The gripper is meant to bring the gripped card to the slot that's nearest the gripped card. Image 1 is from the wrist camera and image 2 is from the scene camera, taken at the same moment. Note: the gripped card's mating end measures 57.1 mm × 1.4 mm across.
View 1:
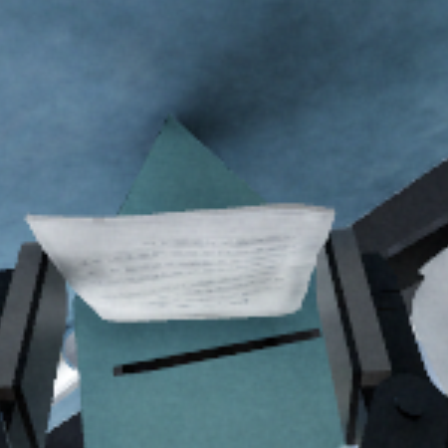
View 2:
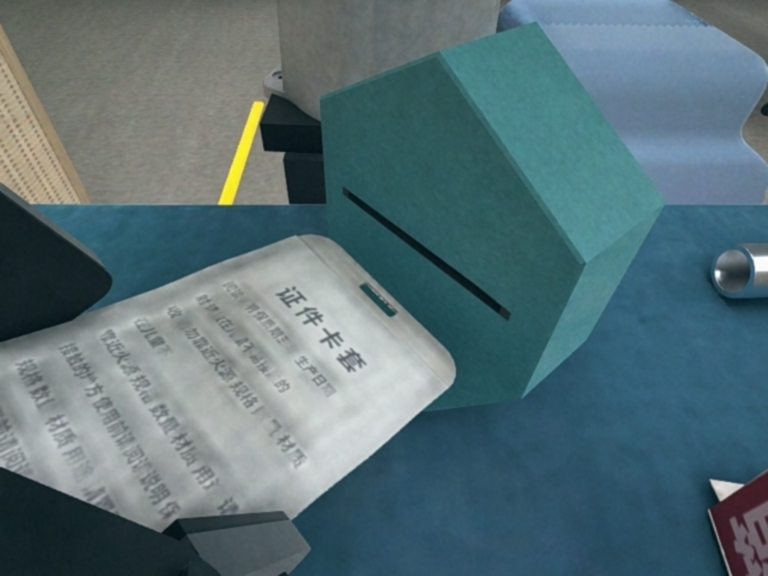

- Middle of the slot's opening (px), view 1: [218, 352]
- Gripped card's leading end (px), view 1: [200, 317]
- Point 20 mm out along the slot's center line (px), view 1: [220, 326]
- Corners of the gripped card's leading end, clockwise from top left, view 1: [120, 318], [281, 312], [281, 315], [120, 322]
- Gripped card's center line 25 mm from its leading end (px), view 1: [196, 299]
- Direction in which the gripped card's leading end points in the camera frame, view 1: [0.05, 0.46, 0.89]
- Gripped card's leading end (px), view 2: [388, 293]
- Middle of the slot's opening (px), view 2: [415, 244]
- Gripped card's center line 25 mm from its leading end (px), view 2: [314, 333]
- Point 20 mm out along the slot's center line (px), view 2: [356, 277]
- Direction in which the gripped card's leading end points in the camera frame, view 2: [0.68, -0.36, 0.64]
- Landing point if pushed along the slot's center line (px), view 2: [424, 271]
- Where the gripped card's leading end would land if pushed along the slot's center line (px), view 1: [200, 334]
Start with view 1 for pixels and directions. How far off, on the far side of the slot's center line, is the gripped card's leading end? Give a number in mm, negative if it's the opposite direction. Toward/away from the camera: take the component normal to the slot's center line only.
5.3
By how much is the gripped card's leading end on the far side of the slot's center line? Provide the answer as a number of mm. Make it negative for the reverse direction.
5.3
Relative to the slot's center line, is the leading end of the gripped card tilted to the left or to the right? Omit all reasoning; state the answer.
Right
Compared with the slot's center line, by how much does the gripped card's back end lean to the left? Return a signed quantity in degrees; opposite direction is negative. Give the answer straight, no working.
2
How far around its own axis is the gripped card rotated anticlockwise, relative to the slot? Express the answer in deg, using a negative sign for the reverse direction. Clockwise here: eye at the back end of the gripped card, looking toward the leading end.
-9
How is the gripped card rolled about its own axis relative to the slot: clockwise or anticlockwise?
Clockwise
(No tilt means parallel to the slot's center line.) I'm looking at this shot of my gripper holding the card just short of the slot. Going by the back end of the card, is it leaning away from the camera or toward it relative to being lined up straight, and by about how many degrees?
Toward the camera, 12°
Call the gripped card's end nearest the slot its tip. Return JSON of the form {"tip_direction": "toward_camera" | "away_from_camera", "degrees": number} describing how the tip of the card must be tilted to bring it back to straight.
{"tip_direction": "toward_camera", "degrees": 12}
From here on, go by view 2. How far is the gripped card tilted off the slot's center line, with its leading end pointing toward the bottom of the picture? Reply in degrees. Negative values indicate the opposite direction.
2
